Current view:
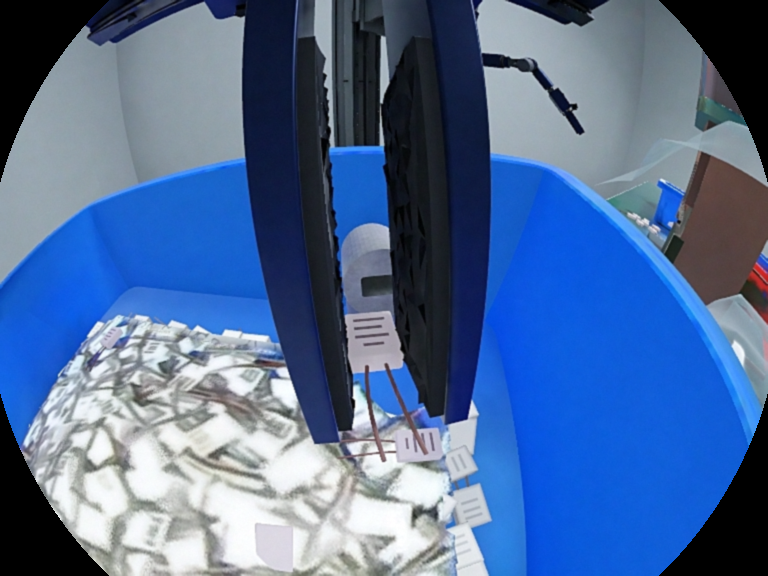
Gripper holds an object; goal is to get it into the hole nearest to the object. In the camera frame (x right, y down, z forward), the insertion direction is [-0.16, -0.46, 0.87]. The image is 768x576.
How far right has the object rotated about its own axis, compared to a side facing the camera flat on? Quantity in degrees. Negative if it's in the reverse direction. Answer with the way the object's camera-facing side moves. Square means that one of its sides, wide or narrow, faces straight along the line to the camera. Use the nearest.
7
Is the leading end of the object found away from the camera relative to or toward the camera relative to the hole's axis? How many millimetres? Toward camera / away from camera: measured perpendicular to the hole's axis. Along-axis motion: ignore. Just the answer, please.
3.8 mm toward
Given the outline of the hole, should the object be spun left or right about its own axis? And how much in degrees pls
1° left
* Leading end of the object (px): (367, 319)
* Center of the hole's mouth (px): (382, 285)
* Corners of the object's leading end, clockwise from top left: (343, 313), (390, 309), (390, 325), (345, 329)
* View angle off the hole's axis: 29°
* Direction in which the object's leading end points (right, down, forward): [-0.16, -0.48, 0.86]
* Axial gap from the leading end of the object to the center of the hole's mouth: 21.0 mm
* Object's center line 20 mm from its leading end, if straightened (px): (380, 384)
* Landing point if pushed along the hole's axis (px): (359, 279)
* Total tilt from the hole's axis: 1°
